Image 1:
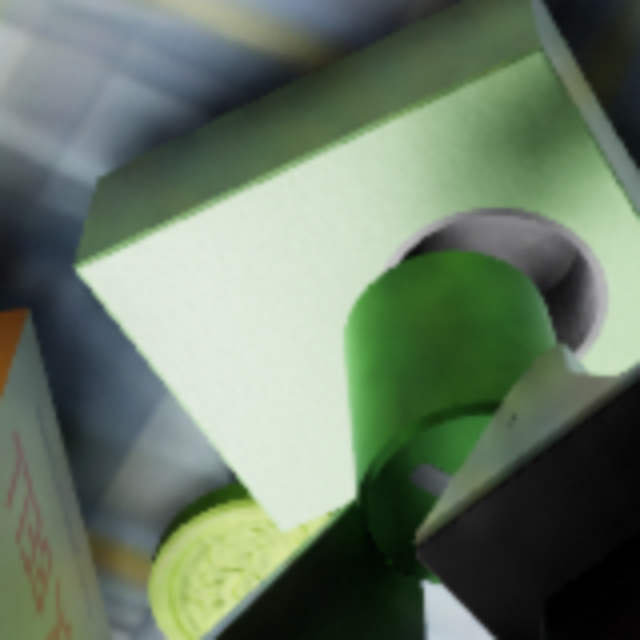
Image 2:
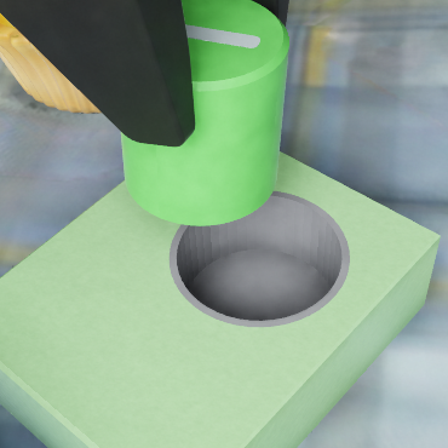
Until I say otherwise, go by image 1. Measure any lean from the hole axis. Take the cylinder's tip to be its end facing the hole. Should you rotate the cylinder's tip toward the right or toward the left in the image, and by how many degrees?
Toward the right, 4°

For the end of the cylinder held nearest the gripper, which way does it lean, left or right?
right

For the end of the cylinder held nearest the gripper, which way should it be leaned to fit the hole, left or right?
left

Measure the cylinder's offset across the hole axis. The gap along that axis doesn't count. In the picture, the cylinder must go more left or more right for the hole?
More right

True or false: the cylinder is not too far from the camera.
True
